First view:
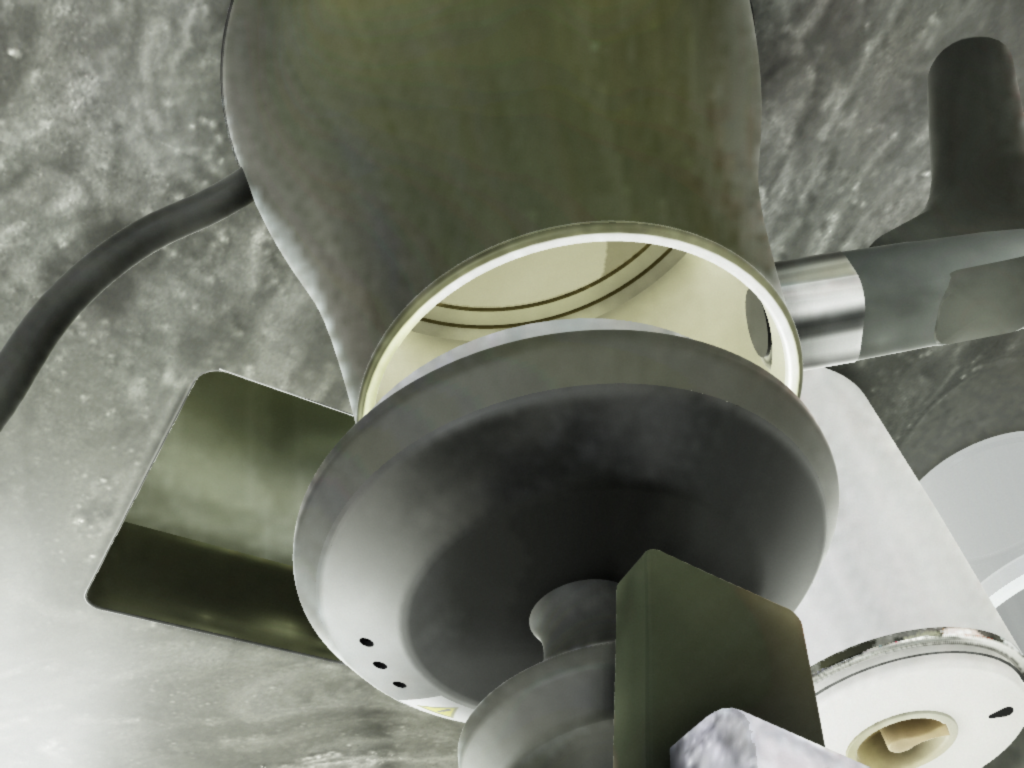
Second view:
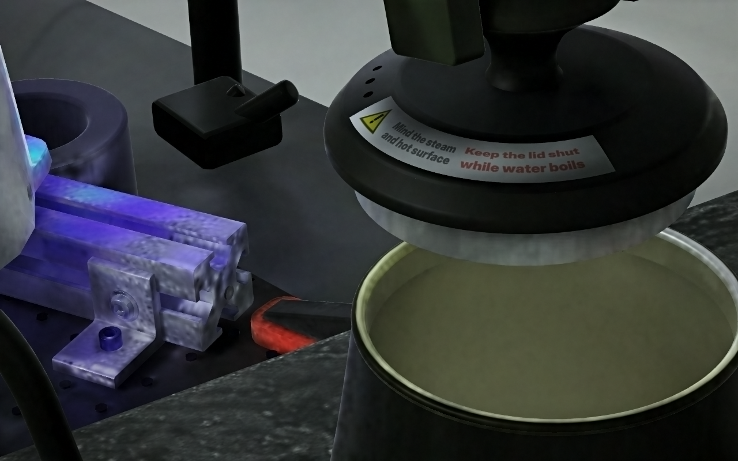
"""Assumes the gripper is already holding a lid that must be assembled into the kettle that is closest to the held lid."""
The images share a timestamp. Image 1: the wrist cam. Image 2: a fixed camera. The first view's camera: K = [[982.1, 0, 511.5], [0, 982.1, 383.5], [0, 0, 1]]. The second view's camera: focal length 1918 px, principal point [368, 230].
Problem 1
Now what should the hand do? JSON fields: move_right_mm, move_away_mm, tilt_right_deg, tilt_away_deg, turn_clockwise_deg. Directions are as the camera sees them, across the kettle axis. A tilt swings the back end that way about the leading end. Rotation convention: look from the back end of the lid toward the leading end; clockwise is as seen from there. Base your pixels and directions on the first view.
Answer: {"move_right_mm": 7.3, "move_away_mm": 9.2, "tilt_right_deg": 0, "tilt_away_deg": 0, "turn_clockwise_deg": 0}
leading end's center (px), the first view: [557, 496]
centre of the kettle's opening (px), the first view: [584, 423]
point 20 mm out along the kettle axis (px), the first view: [606, 504]
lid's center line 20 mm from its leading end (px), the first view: [580, 598]
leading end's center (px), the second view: [524, 176]
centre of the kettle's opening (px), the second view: [549, 304]
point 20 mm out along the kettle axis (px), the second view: [550, 220]
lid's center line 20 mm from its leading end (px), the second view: [523, 87]
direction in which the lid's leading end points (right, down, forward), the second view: [0.04, 0.86, 0.52]
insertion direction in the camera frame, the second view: [0.04, 0.85, 0.52]
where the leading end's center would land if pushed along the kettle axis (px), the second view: [524, 276]
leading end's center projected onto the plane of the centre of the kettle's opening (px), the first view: [534, 396]
